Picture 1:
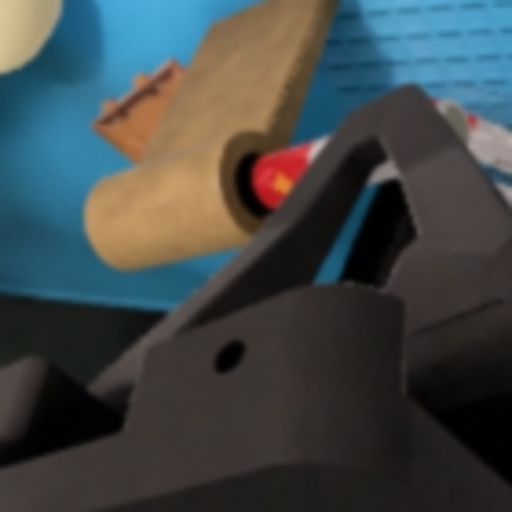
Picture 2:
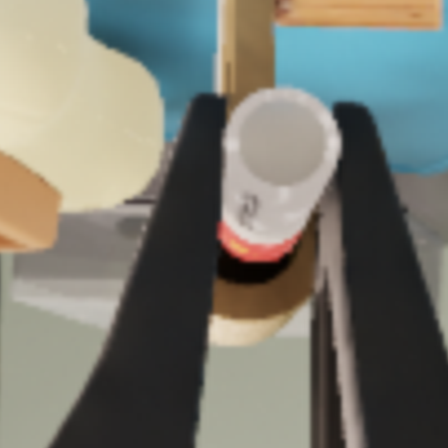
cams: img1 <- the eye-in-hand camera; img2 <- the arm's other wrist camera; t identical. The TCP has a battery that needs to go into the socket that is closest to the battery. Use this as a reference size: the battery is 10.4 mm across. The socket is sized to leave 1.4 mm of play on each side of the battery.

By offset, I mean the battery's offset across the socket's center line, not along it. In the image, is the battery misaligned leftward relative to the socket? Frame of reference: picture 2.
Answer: No
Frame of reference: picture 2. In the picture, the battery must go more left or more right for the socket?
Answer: More left
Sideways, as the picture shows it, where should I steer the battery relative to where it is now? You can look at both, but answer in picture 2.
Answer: Further left
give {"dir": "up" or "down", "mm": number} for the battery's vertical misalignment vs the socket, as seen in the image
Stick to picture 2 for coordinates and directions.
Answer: {"dir": "up", "mm": 1.1}
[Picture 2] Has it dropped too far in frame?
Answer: No
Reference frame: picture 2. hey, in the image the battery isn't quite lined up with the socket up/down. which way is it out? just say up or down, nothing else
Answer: up
